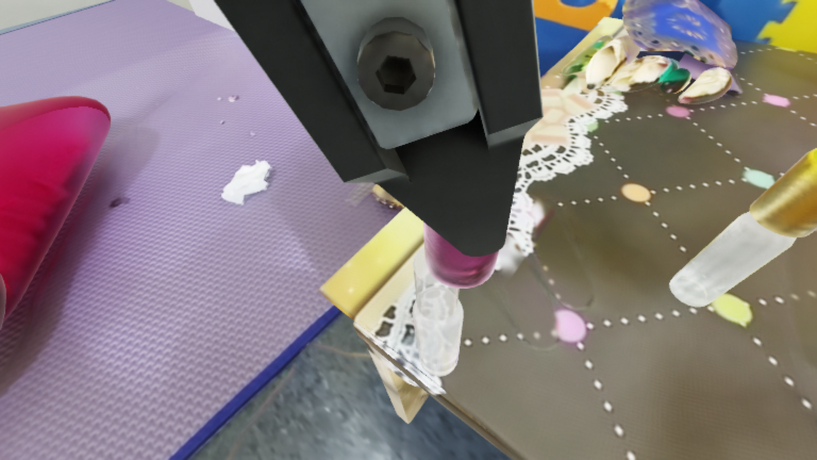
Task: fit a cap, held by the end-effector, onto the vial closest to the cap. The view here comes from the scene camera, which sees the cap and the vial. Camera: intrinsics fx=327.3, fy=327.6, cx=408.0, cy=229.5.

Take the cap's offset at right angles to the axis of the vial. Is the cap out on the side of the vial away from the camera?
No

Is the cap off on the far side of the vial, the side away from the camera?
No

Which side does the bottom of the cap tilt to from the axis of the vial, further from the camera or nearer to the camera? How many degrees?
Nearer, 2°

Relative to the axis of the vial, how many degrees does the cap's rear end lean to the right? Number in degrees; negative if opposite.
0
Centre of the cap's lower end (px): [459, 258]
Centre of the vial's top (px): [437, 263]
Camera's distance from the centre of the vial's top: 8.4 cm
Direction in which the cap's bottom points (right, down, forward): [0.06, 0.65, 0.76]
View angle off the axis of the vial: 33°
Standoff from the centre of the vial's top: 4.5 mm
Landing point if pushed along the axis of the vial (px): [458, 268]
